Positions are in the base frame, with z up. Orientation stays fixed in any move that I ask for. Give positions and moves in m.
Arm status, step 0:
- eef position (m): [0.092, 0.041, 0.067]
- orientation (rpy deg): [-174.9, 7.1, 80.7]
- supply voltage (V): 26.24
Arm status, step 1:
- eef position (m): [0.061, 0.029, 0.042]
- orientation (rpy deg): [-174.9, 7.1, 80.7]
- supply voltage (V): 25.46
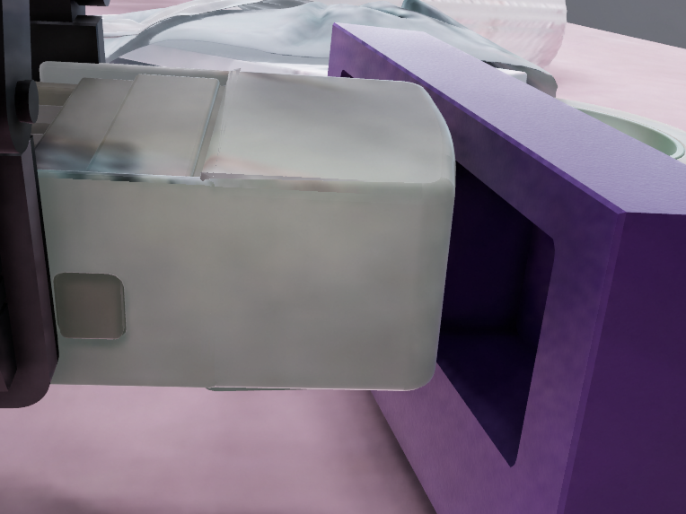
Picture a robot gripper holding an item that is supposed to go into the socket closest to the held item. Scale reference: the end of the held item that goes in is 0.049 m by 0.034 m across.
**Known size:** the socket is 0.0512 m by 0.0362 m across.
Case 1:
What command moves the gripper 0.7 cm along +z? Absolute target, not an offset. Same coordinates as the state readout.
[0.061, 0.029, 0.049]
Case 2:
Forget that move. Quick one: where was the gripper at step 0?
[0.092, 0.041, 0.067]
